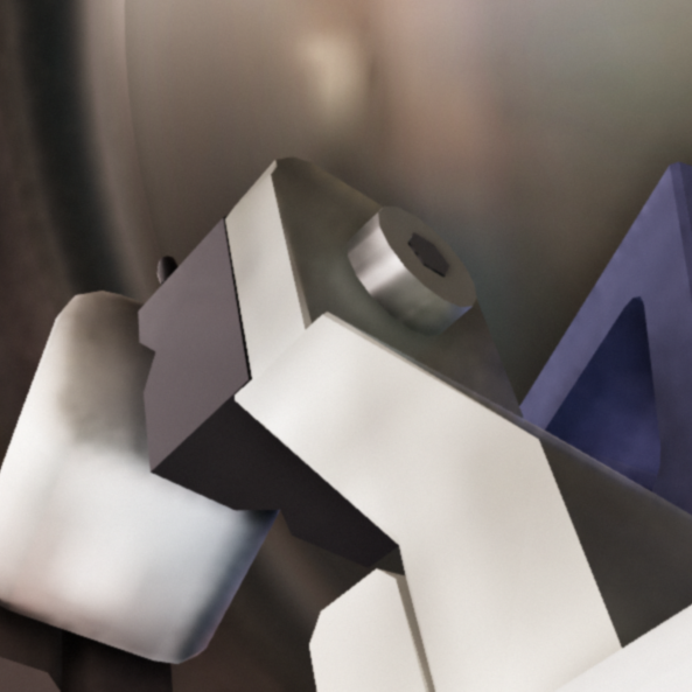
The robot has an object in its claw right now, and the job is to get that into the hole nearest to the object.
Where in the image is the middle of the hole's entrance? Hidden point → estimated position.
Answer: (585, 465)
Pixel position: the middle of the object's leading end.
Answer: (253, 514)
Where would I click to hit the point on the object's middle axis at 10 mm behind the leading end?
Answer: (123, 468)
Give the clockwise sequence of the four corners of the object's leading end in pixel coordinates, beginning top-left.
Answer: (304, 356), (293, 509), (200, 681), (222, 518)
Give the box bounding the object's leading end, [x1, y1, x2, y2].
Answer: [200, 356, 304, 681]
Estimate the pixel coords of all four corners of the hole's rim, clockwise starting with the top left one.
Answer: (641, 281), (664, 478), (527, 656), (527, 456)
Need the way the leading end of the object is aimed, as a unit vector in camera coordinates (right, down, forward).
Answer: [0.94, 0.34, 0.05]
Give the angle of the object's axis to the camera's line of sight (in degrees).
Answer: 79
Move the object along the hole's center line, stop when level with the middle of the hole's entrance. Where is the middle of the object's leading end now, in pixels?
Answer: (516, 606)
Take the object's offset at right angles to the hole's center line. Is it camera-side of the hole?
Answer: No.
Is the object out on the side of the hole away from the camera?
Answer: Yes
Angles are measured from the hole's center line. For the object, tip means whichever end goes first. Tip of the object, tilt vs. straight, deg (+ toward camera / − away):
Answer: -5°
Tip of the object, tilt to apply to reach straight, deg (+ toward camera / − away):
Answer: 5°
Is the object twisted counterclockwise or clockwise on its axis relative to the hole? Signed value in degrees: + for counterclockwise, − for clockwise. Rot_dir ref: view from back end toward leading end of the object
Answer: 7
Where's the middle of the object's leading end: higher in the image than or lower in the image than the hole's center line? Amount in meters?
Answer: 0.011 m lower
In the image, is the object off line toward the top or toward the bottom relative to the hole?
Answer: Toward the bottom
